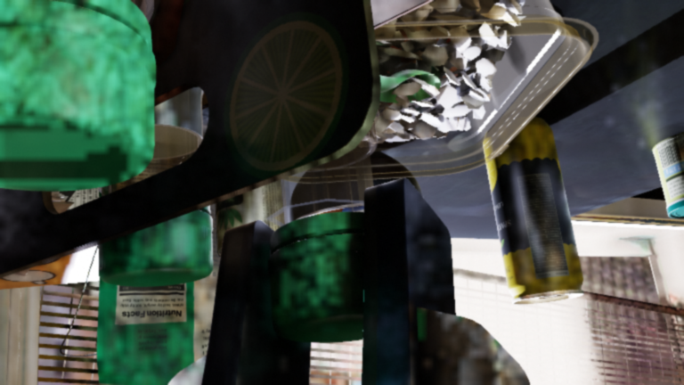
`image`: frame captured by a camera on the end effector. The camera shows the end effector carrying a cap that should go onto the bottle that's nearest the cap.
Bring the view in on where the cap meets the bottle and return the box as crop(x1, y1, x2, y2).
crop(230, 125, 490, 385)
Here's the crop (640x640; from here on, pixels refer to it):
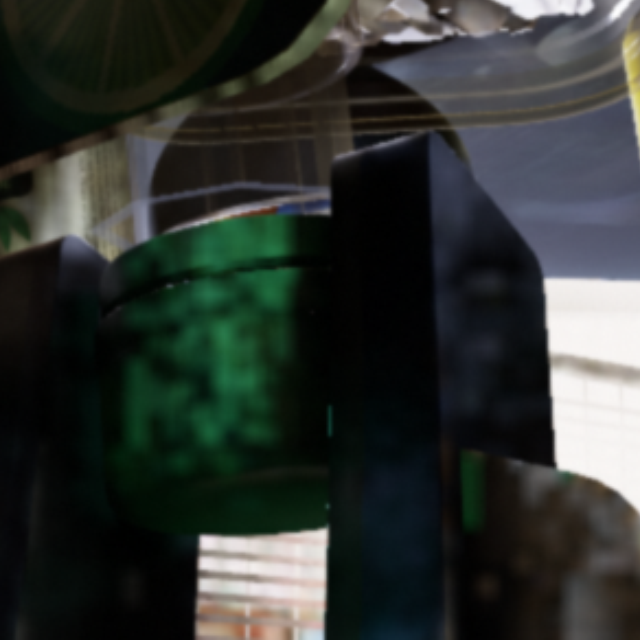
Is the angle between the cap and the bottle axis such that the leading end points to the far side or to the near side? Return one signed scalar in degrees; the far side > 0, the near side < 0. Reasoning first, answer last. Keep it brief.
Leading end at [262, 275]
10 mm back along its center line: [273, 401]
If it were straight, that would be at [275, 405]
The difference has a component of 2.4 px to the near side
At about 1.97 px/mm, that's 2.4 / 1.97 = 1.2 mm
Its back end leans asin(1.2 / 10) = 7° that way, so its leading end points to the far side
Answer: 7
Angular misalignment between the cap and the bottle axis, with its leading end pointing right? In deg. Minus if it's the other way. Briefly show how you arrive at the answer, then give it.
Leading end at [262, 275]
10 mm back along its center line: [273, 401]
If it were straight, that would be at [275, 405]
The difference has a component of 2.4 px left
At about 13.43 px/mm, that's 2.4 / 13.43 = 0.2 mm
Its back end leans asin(0.2 / 10) = 1° that way, so its leading end points right
Answer: 1
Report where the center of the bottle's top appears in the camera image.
[225, 222]
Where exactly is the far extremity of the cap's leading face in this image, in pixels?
[265, 326]
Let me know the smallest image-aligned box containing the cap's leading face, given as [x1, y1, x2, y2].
[98, 211, 425, 327]
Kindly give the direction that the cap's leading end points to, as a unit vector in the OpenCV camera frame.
[-0.08, -0.91, 0.40]
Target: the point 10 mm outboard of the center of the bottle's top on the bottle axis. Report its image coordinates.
[237, 351]
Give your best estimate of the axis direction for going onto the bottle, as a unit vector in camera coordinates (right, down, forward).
[-0.10, -0.95, 0.29]
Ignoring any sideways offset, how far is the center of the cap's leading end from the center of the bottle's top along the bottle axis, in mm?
4.0 mm
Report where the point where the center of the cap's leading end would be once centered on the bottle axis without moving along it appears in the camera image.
[230, 273]
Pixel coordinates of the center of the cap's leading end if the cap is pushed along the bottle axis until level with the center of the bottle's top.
[257, 224]
